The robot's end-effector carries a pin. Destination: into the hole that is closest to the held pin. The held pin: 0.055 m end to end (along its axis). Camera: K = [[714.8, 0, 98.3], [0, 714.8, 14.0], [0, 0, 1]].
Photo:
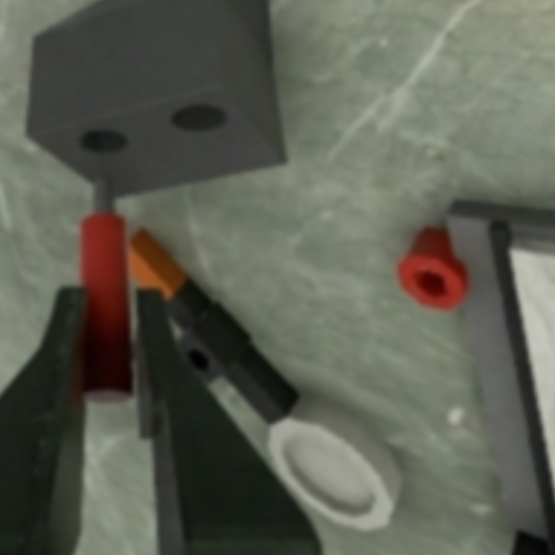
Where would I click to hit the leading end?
(103, 178)

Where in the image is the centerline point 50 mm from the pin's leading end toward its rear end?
(105, 373)

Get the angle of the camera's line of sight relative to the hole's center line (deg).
63.6°

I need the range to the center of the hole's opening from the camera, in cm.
20.7 cm

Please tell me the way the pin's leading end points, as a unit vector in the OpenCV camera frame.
[-0.01, -0.76, 0.65]

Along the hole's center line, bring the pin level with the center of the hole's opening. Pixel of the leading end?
(104, 144)

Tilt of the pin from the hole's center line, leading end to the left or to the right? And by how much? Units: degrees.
Left, 1.2°

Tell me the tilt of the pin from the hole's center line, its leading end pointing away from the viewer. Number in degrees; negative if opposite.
3.9

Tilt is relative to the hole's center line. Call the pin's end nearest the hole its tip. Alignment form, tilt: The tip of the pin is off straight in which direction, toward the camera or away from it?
The tip is off straight by 3.9° away from the camera.
